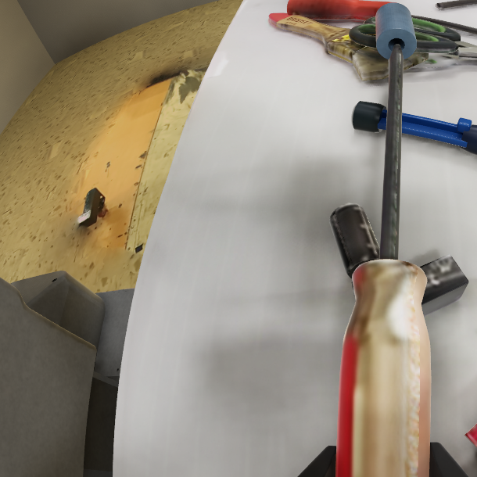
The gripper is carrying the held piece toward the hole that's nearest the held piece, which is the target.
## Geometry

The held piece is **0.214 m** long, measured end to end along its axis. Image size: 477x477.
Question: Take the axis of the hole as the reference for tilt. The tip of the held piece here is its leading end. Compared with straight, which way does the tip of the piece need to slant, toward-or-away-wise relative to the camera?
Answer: Away from the camera
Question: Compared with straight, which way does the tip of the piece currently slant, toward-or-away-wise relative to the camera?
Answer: Toward the camera
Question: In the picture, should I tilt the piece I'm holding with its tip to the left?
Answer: Yes
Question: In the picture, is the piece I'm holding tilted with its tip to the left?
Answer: No
